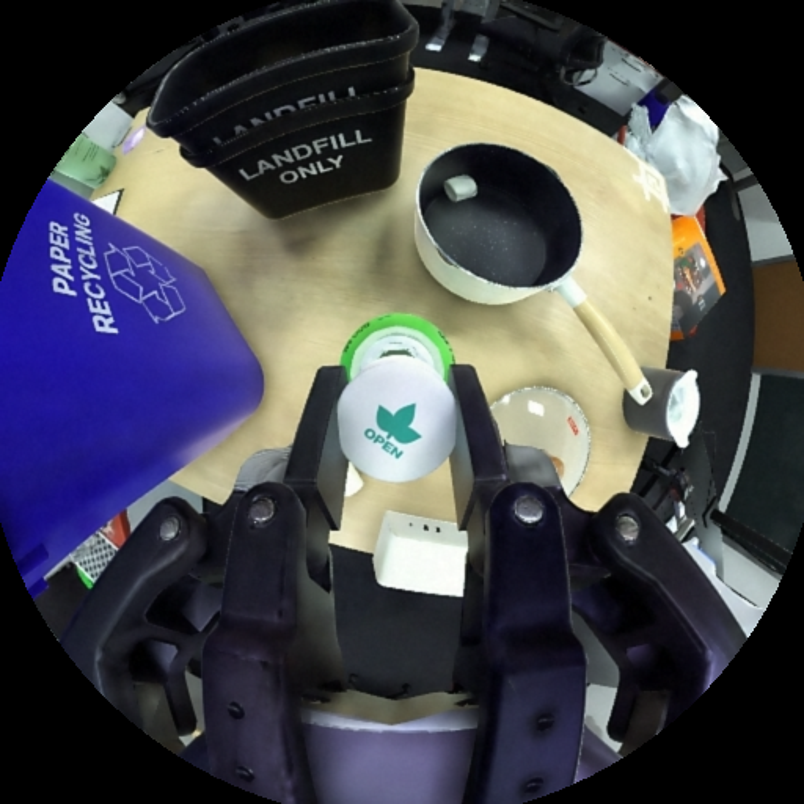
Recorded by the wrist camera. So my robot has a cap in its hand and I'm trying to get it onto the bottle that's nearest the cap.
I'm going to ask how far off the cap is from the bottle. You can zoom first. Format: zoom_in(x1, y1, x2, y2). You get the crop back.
zoom_in(310, 290, 480, 460)
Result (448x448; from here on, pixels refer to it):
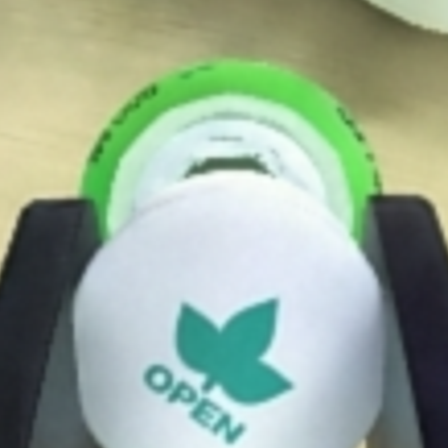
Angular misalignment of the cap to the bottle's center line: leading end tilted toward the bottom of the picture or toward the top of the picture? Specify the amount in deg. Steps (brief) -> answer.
Leading end at (233, 303)
20 mm back along its center line: (228, 355)
If it were straight, that would be at (231, 338)
The difference has a component of 16.7 px toward the bottom of the picture
At about 11.25 px/mm, that's 16.7 / 11.25 = 1.5 mm
Its back end leans asin(1.5 / 20) = 4° that way, so its leading end points toward the top of the picture
Final answer: up, 4°
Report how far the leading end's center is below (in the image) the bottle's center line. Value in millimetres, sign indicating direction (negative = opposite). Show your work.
Leading end at (233, 303), bottle at (228, 226)
Gap along the axis ≈ 18.2 mm
Pushed straight on, it lands at (234, 283)
Its miss has a component of 56.4 px toward the bottom of the picture
Scale that way ≈ 7.35 px/mm
Offset = 56.4 / 7.35 = 7.7 mm
Final answer: +7.7
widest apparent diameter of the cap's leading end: 259 px
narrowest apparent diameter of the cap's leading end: 254 px
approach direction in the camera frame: [0.00, -0.14, 0.99]
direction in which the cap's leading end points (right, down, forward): [0.01, -0.21, 0.98]
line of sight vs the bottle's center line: 3°
